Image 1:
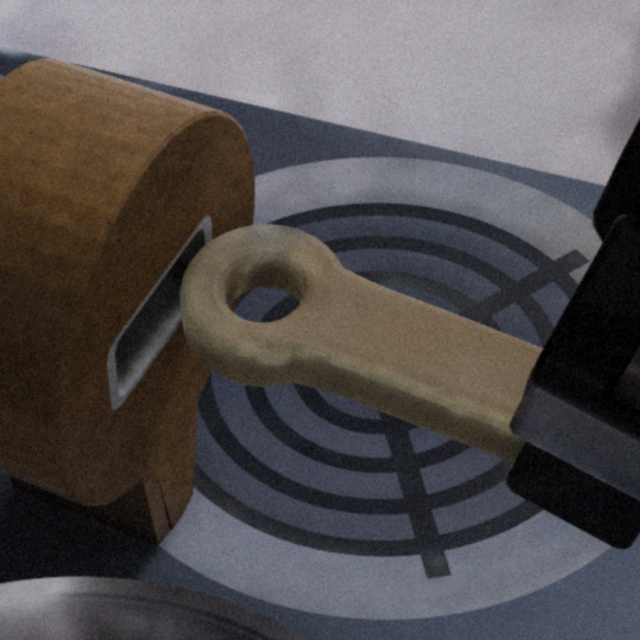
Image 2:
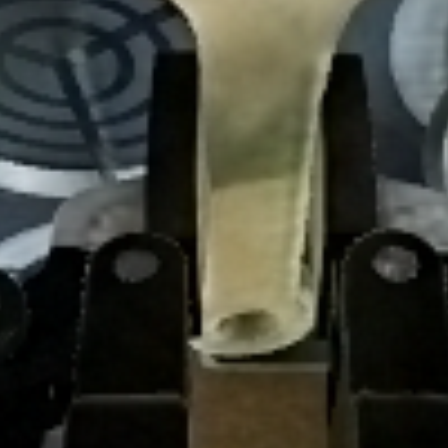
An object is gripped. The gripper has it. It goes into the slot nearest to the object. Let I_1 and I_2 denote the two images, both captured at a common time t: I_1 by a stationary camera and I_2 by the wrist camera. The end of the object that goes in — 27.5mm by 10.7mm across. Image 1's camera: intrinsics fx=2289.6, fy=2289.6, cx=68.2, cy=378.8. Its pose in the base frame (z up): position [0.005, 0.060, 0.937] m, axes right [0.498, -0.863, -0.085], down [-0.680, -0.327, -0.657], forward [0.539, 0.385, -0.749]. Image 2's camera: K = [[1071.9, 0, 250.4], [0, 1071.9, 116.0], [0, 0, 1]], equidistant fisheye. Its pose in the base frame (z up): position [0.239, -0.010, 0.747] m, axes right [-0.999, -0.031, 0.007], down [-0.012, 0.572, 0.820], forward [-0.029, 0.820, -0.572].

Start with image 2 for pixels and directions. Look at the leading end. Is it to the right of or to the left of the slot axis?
Left
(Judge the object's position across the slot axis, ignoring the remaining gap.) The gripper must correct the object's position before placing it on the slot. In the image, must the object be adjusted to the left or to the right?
To the right
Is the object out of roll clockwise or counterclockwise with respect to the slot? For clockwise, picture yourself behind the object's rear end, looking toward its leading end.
Counterclockwise
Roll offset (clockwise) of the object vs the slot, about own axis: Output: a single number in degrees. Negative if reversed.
-7
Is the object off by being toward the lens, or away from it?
Toward the lens, 2 mm.
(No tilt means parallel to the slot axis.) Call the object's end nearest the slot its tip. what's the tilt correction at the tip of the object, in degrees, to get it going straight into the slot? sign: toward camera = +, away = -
-4°
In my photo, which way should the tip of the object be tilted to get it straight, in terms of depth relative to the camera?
Away from the camera
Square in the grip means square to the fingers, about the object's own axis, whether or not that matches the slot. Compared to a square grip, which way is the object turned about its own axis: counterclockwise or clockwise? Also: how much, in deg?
7° counterclockwise
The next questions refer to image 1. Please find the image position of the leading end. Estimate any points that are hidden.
[190, 275]
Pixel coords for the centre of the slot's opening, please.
[162, 312]
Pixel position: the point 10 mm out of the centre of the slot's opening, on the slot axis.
[215, 331]
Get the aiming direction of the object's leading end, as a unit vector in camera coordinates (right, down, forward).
[-0.86, -0.37, 0.34]
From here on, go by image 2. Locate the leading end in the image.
[244, 336]
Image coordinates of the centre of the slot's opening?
[285, 333]
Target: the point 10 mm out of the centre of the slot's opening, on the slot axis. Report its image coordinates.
[288, 314]
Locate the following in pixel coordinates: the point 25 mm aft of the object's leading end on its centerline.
[248, 276]
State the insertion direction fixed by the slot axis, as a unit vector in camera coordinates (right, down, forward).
[-0.03, 0.57, 0.82]
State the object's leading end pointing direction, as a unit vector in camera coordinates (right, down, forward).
[-0.04, 0.62, 0.78]
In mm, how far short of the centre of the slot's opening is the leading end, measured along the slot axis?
1 mm
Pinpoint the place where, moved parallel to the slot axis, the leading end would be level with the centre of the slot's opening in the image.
[244, 337]
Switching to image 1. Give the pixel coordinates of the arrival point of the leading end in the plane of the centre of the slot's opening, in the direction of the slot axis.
[186, 273]
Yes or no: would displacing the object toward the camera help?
Yes
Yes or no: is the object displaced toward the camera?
No
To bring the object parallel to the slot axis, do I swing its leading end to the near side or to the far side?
Far side
